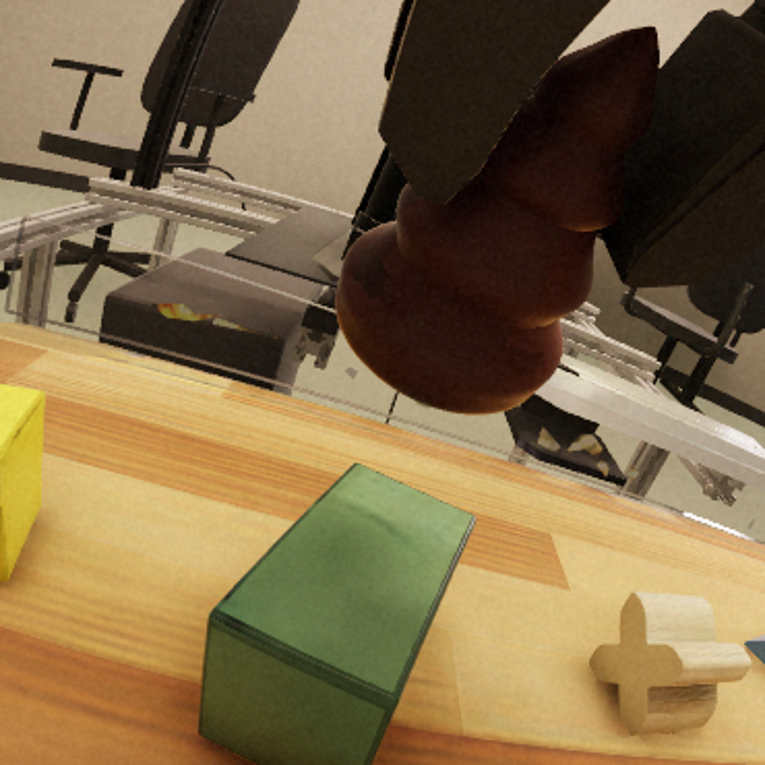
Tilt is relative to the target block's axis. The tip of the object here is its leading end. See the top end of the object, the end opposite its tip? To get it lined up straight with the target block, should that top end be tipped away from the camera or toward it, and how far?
Away from the camera, 23 degrees.
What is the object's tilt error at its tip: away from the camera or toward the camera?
The tip is off by 23° away from the camera.
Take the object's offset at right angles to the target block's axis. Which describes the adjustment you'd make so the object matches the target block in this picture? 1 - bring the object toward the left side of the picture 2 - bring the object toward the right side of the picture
2
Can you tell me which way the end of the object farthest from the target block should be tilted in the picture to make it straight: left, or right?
Left
